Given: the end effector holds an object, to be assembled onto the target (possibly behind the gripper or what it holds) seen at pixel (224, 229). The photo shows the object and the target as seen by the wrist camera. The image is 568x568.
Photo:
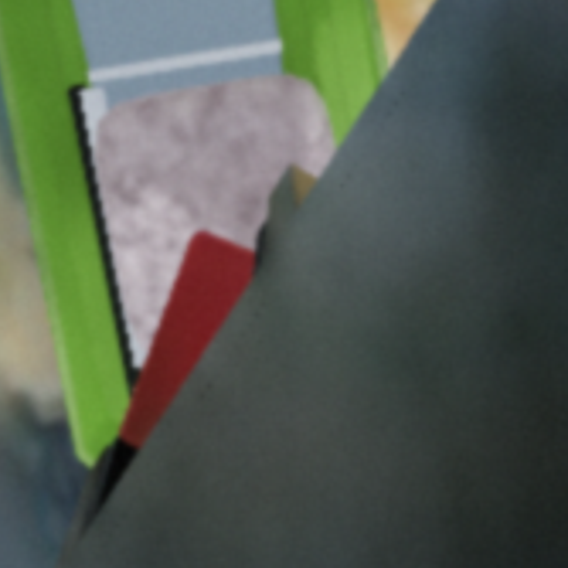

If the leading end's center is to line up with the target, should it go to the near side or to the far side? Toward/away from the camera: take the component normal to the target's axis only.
far side

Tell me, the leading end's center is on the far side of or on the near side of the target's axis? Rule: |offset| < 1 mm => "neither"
near side

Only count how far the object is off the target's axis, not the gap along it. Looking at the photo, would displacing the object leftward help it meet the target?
Yes

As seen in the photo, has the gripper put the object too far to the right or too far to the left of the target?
It has put it too far to the right.

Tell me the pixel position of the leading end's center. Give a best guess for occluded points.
[272, 379]

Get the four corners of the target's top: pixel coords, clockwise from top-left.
[92, 122], [312, 88], [355, 335], [140, 362]

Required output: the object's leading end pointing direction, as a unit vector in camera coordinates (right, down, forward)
[0.14, -0.15, 0.98]

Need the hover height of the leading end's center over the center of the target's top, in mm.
50.0 mm

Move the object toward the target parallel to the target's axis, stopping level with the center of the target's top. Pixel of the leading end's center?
[291, 217]
